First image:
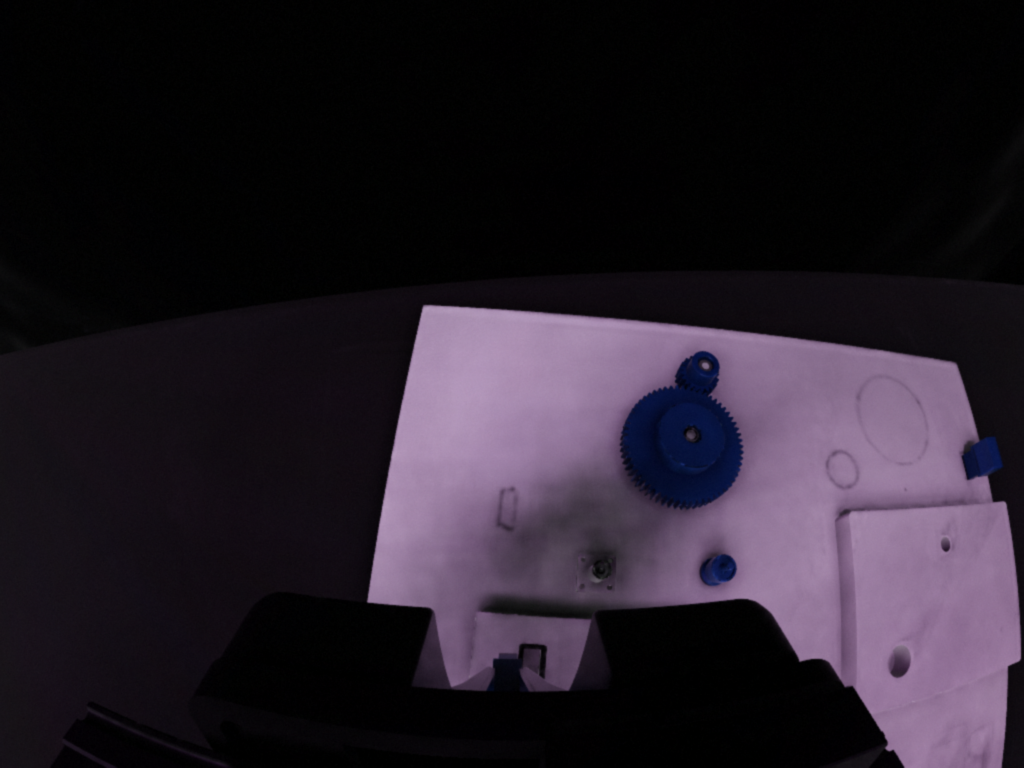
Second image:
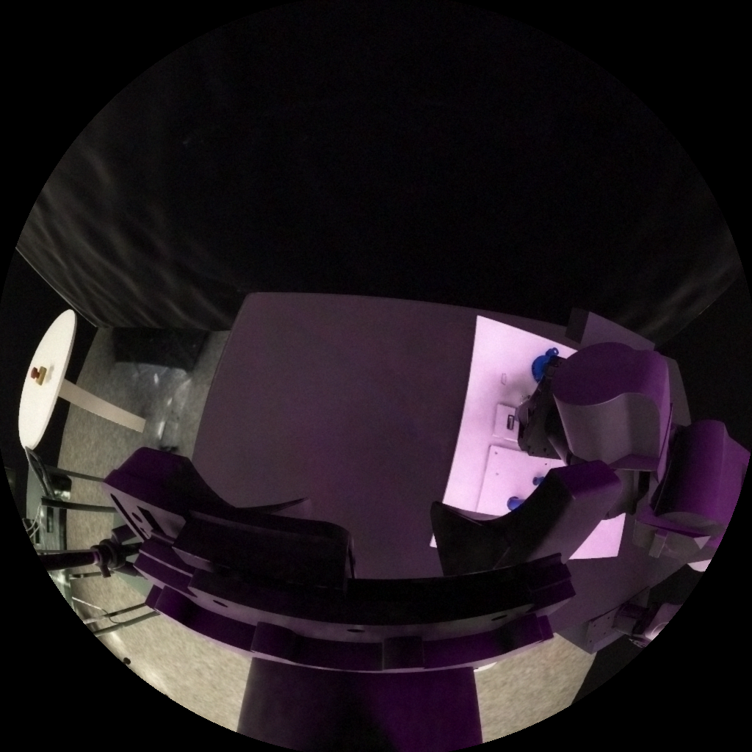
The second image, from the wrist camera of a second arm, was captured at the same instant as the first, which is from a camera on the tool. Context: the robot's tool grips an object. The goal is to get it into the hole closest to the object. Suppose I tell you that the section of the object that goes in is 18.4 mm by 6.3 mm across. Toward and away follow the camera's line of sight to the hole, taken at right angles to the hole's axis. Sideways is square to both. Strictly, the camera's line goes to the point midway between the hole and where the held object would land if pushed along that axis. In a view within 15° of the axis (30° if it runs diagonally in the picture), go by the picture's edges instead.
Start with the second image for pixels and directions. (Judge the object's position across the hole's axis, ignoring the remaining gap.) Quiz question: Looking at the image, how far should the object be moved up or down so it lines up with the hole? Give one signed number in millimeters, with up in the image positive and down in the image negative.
-5.7 mm
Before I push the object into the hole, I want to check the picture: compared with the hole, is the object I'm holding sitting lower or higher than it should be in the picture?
higher
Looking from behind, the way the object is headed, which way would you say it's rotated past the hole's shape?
Counterclockwise.
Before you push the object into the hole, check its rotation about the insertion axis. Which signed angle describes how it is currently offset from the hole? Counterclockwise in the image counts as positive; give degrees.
+4°
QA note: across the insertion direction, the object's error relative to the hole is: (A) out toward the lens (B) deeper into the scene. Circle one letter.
A
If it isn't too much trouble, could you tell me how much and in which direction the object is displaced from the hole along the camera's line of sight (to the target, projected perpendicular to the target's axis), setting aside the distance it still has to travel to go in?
7.1 mm toward the camera
